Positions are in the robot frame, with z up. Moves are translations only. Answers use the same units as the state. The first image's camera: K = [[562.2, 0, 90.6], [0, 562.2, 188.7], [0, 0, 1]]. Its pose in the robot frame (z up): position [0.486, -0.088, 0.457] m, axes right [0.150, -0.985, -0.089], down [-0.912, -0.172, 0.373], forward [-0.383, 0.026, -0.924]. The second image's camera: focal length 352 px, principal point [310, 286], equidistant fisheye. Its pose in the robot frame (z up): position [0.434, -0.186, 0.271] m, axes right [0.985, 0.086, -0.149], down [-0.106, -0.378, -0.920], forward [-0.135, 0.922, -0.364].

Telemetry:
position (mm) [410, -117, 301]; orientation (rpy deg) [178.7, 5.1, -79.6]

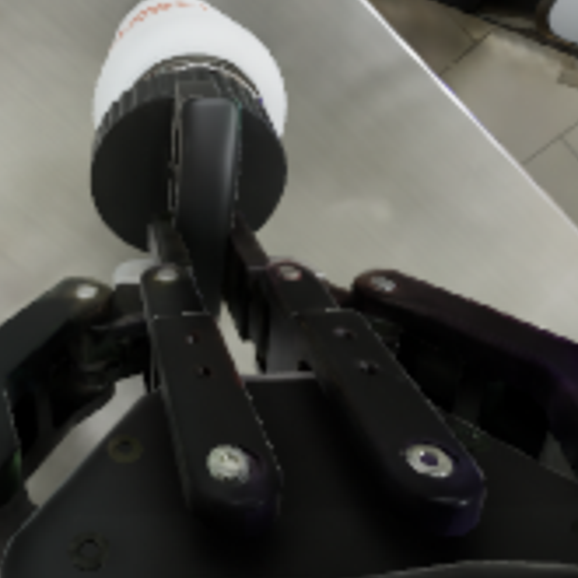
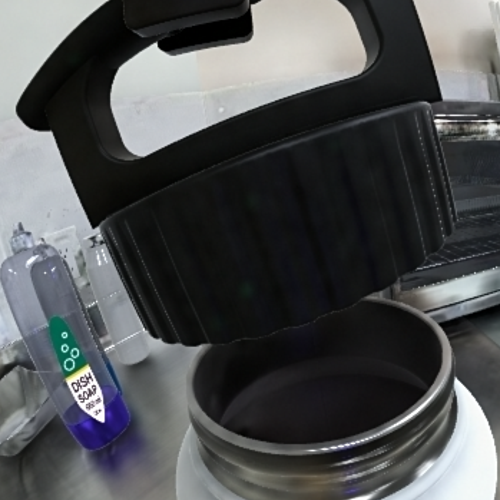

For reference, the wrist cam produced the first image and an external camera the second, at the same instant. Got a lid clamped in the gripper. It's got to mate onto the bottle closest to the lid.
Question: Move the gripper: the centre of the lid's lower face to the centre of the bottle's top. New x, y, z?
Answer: [412, -123, 279]
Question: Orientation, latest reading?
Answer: [178.7, 5.1, -79.6]
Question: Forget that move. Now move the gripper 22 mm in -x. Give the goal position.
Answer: [388, -117, 301]
